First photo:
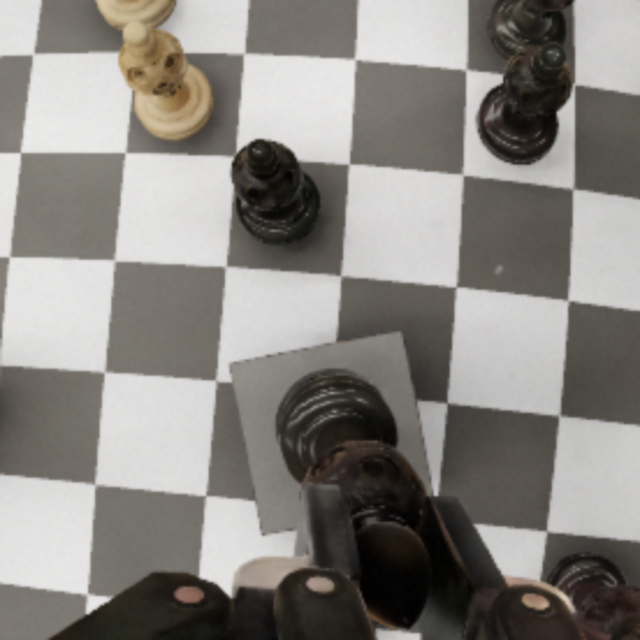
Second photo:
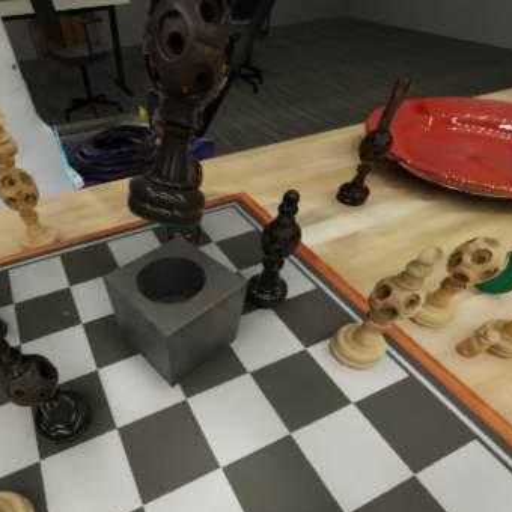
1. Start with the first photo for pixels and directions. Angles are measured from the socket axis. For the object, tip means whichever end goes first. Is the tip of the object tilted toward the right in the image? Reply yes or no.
no

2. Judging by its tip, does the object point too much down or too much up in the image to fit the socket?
up

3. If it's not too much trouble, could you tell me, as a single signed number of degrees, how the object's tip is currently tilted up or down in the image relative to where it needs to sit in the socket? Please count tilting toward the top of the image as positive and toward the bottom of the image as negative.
+20.0°
